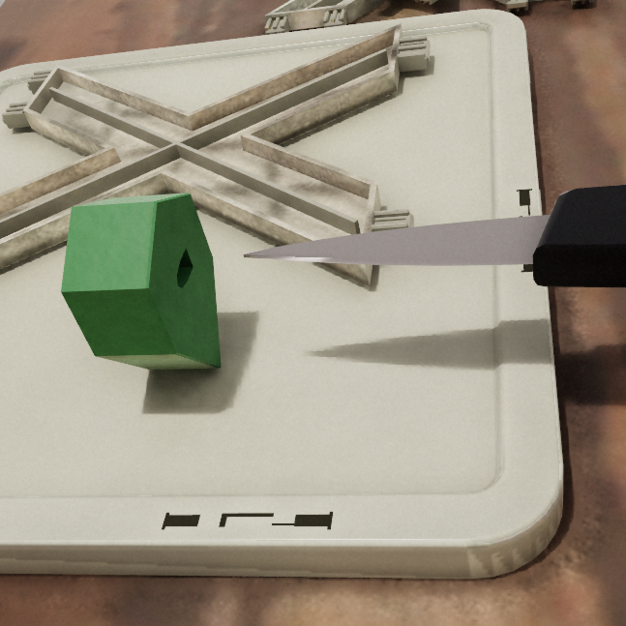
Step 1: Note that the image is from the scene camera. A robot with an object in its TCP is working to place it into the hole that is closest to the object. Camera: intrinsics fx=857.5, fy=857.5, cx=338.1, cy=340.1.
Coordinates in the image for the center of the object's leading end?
(243, 255)

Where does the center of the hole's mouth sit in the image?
(183, 271)

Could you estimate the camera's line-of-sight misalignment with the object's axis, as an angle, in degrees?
71°

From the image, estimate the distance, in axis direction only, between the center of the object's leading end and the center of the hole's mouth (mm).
15.4 mm

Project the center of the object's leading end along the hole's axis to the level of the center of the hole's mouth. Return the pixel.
(182, 258)

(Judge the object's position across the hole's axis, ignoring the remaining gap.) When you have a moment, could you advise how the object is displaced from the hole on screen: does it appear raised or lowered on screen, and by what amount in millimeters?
Raised, 3.0 mm

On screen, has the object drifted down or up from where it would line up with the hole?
Up

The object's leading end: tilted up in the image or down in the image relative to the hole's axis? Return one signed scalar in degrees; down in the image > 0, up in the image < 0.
0

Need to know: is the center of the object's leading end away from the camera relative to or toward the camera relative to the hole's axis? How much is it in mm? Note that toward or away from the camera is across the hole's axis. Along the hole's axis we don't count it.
Toward, 0.4 mm
